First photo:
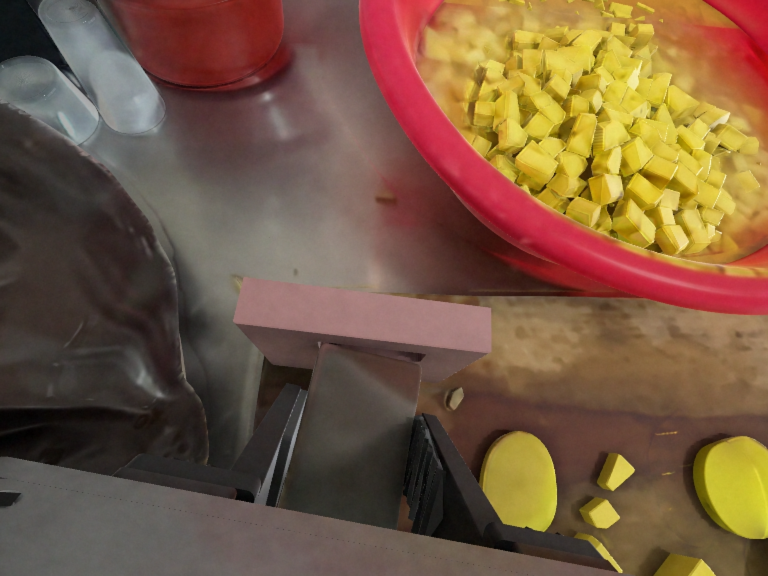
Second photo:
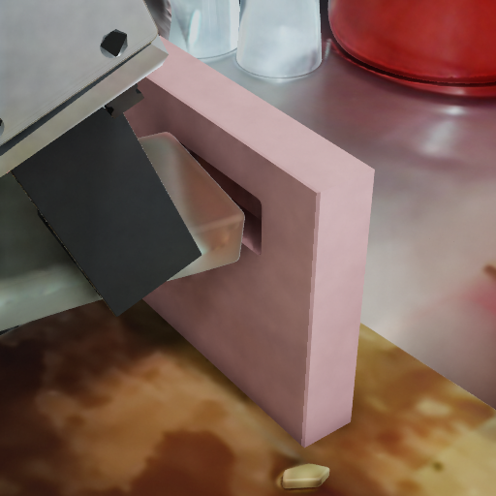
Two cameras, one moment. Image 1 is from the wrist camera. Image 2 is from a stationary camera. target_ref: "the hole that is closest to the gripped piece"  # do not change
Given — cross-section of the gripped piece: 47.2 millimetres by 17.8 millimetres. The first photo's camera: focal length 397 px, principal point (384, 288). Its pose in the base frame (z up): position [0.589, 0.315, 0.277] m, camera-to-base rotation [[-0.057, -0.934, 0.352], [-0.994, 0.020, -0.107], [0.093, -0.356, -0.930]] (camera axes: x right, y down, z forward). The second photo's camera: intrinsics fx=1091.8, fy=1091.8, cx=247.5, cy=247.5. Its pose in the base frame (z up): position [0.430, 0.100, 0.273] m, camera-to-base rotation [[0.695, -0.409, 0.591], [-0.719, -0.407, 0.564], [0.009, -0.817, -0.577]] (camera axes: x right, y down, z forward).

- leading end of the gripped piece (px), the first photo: (370, 356)
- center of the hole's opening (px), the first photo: (371, 352)
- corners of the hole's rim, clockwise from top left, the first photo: (317, 341), (427, 354), (419, 362), (319, 350)
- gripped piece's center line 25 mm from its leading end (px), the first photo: (359, 412)
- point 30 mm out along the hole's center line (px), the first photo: (364, 420)
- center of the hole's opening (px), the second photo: (212, 193)
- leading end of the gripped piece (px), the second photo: (206, 193)
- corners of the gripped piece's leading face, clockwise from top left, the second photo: (172, 129), (249, 214), (241, 261), (168, 174)
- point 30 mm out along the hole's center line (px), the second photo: (128, 226)
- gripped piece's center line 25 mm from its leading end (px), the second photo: (132, 213)
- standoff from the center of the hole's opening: 2.2 mm
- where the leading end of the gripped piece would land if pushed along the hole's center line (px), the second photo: (212, 191)
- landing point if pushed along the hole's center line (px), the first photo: (371, 352)

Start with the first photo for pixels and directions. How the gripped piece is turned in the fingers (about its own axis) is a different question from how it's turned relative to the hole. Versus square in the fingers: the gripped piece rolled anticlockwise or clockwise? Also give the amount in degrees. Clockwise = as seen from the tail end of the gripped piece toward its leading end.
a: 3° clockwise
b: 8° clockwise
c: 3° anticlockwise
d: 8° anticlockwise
a

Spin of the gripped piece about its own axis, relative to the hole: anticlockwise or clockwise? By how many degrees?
7° clockwise

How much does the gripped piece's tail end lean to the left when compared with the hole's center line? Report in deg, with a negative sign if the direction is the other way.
5

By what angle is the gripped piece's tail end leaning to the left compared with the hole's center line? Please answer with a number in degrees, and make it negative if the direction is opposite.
5

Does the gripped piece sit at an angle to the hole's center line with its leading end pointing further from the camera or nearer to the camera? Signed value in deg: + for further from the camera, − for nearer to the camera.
3

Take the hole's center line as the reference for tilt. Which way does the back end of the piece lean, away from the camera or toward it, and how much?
Toward the camera, 3 degrees.

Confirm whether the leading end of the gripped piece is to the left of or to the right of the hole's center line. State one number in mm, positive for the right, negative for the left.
-0.2

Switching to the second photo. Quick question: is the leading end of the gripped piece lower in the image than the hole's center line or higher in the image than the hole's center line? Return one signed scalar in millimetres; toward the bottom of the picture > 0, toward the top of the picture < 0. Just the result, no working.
-0.5
